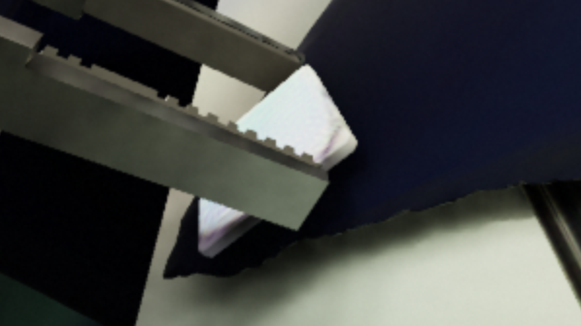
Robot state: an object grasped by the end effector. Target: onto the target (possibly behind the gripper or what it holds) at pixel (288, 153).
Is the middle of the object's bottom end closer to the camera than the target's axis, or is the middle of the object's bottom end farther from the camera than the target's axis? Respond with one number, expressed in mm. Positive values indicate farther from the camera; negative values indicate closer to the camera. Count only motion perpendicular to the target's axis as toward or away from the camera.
0.3
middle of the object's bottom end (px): (272, 153)
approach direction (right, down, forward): [0.63, 0.67, 0.39]
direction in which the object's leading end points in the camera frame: [0.64, 0.66, 0.39]
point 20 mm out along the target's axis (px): (228, 100)
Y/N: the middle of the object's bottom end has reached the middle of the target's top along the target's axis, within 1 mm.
no
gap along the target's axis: 3.0 mm
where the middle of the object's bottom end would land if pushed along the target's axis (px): (281, 160)
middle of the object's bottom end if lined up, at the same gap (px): (279, 146)
